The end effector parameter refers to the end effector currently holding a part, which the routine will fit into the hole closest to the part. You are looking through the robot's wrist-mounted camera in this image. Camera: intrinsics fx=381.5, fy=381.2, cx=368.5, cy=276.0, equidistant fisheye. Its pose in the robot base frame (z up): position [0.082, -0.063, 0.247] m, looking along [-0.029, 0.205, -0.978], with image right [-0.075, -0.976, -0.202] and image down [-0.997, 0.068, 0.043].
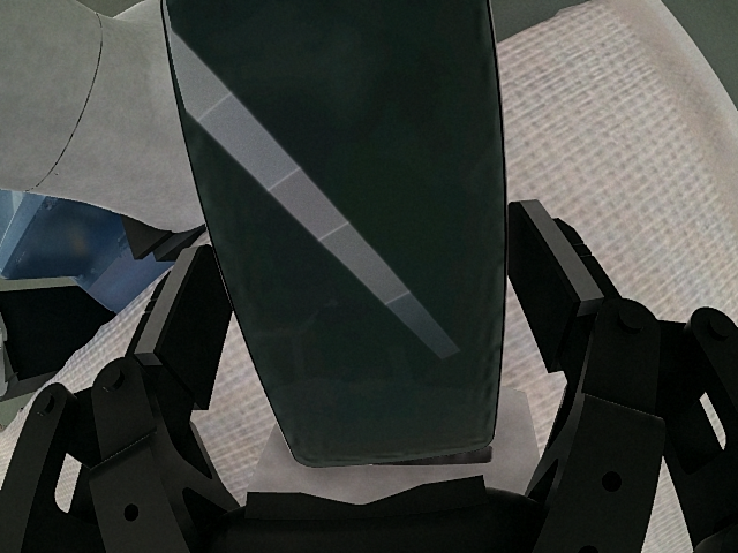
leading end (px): (394, 456)
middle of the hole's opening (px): (393, 456)
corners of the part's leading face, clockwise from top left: (307, 455), (481, 437), (485, 451), (305, 469)
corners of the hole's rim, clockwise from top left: (304, 444), (492, 444), (494, 462), (298, 460)
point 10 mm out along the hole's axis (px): (391, 441)
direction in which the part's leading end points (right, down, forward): [0.14, 0.89, 0.44]
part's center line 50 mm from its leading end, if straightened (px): (375, 357)
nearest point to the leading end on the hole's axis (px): (392, 450)
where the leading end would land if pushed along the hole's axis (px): (395, 461)
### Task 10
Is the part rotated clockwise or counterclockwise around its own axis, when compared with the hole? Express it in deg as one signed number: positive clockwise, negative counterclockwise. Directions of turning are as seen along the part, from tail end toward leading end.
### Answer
-8.8
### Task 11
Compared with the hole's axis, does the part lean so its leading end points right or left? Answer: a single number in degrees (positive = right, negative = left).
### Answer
-0.9
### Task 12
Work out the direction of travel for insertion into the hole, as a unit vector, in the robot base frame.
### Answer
[-0.91, 0.00, -0.42]
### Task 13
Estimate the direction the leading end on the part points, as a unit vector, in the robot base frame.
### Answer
[-0.91, 0.01, -0.42]
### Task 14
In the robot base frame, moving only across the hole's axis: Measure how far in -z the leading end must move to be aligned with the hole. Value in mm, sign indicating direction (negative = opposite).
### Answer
2
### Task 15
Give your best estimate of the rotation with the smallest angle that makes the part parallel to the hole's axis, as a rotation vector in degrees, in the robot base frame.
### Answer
[0, 0, 1]
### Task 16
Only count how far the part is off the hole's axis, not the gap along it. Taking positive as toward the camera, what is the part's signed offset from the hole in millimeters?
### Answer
+3 mm
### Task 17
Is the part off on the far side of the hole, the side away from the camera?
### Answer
No
